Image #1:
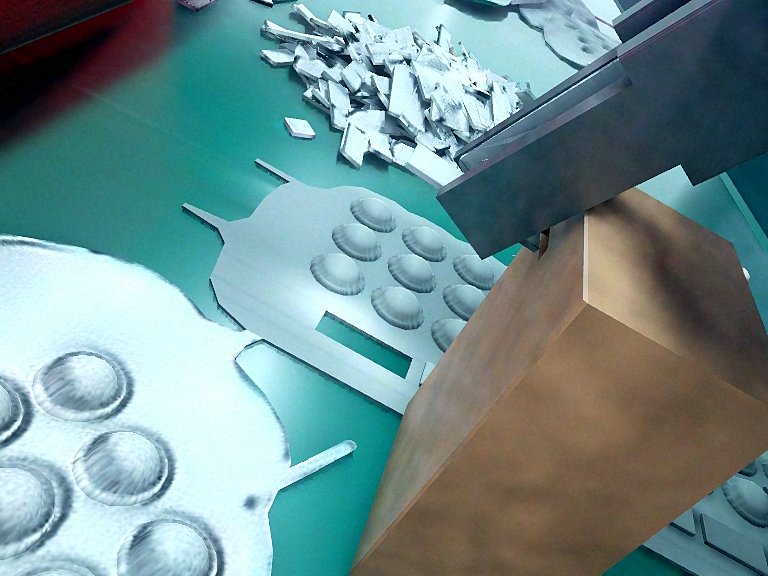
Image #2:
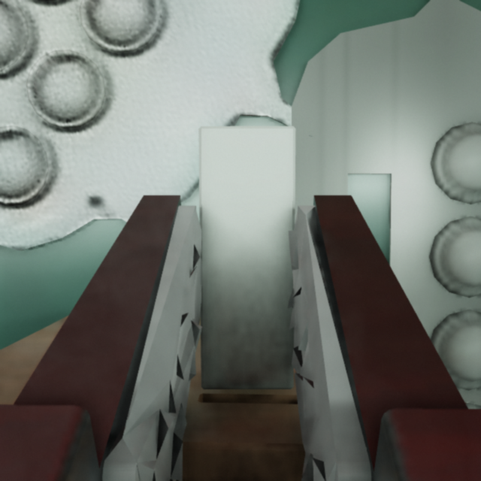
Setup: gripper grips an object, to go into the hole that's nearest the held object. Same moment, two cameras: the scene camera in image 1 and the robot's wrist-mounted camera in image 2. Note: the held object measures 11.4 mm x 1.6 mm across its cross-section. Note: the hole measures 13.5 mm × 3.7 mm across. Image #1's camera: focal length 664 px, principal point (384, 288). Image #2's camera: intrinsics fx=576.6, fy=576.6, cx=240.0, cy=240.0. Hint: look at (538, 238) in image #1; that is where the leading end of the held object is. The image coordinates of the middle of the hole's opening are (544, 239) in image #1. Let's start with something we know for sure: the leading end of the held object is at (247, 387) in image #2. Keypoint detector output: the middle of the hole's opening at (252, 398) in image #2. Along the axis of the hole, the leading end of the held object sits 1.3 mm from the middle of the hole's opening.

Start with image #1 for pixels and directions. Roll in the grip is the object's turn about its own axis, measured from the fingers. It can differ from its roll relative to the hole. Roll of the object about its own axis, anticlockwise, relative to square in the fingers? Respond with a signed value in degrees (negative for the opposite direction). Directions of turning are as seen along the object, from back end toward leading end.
1

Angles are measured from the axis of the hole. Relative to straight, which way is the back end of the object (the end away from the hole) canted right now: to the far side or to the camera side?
Camera side

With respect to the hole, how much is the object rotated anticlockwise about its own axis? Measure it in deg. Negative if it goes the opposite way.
1

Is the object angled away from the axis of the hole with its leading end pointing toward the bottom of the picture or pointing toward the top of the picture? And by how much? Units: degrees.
Down, 4°

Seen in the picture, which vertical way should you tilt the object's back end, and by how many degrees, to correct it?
Down, 4°

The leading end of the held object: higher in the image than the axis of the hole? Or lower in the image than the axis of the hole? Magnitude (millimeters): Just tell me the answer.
Lower, 0.5 mm

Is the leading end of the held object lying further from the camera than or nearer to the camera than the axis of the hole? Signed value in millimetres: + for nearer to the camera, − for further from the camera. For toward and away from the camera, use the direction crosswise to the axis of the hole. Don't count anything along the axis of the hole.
0.6
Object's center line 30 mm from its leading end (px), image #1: (419, 160)
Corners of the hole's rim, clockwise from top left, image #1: (551, 219), (547, 248), (537, 261), (541, 232)
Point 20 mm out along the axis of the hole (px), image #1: (462, 193)
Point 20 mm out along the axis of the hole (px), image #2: (254, 237)
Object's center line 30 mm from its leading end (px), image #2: (247, 143)
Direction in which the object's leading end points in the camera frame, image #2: [0.00, 0.99, 0.11]
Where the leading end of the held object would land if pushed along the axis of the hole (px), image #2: (247, 398)
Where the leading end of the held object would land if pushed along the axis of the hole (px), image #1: (543, 242)

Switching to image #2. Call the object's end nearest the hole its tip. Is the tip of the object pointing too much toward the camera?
No

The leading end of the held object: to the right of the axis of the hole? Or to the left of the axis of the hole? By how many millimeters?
Left, 0.7 mm
